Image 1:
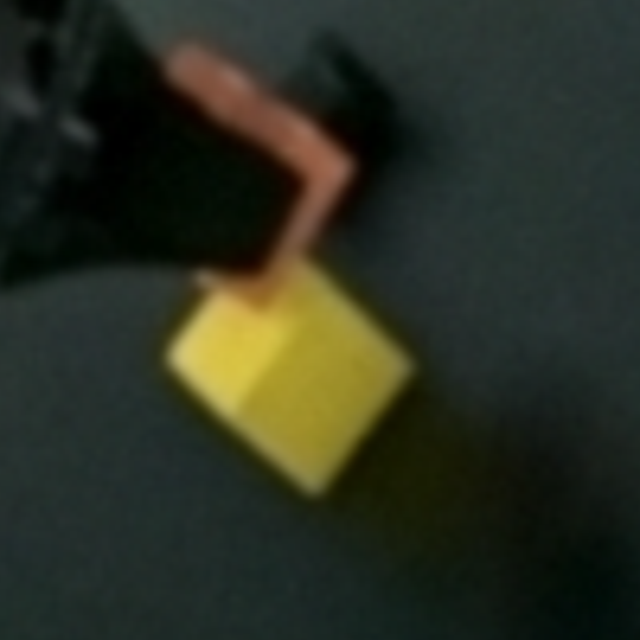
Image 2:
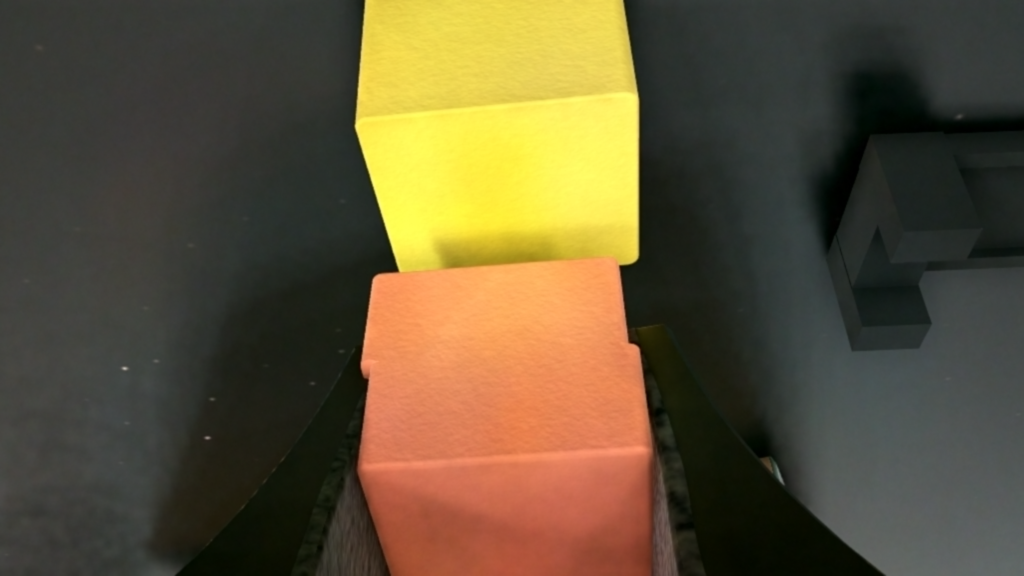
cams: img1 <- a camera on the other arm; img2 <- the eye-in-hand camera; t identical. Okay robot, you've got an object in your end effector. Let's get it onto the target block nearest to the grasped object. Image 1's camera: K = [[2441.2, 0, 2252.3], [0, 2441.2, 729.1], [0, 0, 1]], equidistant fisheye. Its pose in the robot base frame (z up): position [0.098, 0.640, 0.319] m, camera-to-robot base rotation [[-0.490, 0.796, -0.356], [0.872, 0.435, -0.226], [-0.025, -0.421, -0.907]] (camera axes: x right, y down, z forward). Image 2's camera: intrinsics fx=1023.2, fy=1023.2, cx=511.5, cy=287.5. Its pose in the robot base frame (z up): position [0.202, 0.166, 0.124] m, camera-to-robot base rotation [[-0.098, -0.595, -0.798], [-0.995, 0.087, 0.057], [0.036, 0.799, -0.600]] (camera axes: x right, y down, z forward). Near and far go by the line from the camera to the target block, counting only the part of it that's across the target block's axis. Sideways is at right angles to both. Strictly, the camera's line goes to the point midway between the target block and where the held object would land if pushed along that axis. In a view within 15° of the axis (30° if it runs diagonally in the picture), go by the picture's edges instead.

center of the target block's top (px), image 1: (246, 319)
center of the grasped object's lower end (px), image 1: (278, 213)
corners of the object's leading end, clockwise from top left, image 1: (293, 114), (355, 163), (264, 318), (205, 262)
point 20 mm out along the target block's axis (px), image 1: (188, 264)
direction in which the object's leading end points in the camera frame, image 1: [0.10, 0.26, 0.96]
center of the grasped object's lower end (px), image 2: (506, 352)
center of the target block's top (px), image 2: (508, 199)
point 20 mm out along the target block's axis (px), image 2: (514, 319)
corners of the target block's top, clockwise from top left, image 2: (350, 119), (640, 91), (640, 265), (402, 286)
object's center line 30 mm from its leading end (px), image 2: (507, 528)
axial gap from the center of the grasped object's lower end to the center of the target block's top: 12 mm
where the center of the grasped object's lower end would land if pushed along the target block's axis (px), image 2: (504, 288)
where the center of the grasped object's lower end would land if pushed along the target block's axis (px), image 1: (310, 246)
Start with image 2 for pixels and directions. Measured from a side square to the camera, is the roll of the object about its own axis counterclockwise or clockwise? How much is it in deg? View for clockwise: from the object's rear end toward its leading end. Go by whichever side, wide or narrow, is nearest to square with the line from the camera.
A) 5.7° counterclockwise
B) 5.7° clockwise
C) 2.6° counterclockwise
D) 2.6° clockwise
A
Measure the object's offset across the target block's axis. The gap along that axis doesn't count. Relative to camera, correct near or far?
Near
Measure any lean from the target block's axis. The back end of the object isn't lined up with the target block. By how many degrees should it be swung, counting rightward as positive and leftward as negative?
+1.5°
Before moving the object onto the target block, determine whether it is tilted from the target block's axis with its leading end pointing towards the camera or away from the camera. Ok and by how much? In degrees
away, 10.5°
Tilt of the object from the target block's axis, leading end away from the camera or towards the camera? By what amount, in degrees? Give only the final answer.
away, 10.5°
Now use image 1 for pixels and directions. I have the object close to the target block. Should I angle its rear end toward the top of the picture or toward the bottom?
Top
